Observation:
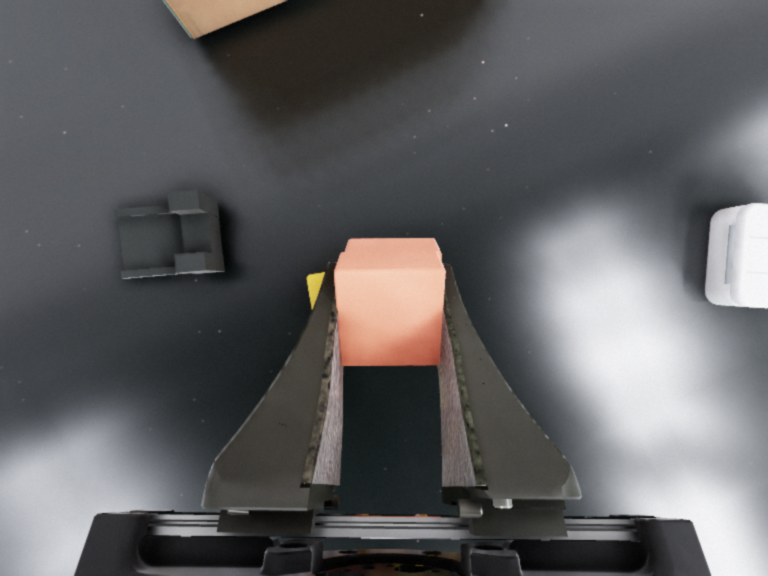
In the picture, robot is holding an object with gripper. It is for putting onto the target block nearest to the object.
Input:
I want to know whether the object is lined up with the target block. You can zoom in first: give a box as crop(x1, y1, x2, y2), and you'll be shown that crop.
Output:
crop(230, 120, 510, 400)
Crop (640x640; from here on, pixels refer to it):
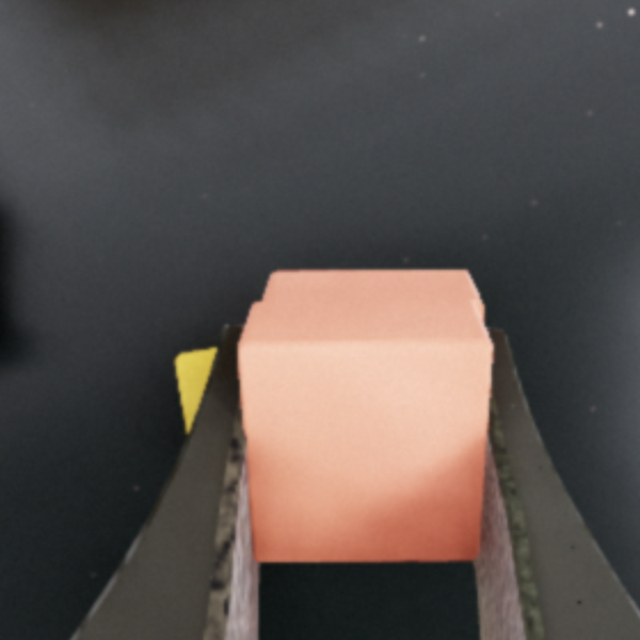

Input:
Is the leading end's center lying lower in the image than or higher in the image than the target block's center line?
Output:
Higher

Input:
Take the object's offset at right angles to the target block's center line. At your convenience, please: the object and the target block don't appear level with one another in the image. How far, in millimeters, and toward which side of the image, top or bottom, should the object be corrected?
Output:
Toward the bottom, 11.9 mm

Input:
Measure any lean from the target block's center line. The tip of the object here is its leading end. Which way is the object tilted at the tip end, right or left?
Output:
Right

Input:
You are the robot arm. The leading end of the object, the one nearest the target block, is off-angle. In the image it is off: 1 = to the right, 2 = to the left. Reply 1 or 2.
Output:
1

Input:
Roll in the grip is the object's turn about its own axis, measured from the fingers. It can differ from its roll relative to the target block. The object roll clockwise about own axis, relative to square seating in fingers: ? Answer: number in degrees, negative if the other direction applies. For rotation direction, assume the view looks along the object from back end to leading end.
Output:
-1

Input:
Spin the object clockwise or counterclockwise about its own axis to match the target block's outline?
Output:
Counterclockwise

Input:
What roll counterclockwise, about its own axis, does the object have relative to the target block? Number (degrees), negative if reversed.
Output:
-8

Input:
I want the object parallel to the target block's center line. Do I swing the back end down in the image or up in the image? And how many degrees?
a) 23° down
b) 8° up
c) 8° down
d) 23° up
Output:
d

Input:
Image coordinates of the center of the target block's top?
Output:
(284, 430)

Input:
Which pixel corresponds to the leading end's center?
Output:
(369, 366)

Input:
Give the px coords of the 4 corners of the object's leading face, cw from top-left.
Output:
(269, 270), (469, 268), (460, 453), (279, 454)

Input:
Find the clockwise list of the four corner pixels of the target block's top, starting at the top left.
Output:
(172, 353), (365, 322), (395, 505), (204, 539)

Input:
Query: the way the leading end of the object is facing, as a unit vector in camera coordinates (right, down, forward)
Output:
[0.00, -0.41, 0.91]

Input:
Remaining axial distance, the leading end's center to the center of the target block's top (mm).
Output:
Can't tell exactly from nearly end-on: probably 3 to 19 mm. A look from the side would settle it.

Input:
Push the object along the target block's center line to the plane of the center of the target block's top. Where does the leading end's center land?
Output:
(365, 366)

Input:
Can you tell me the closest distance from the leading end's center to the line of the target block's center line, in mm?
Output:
19.0 mm
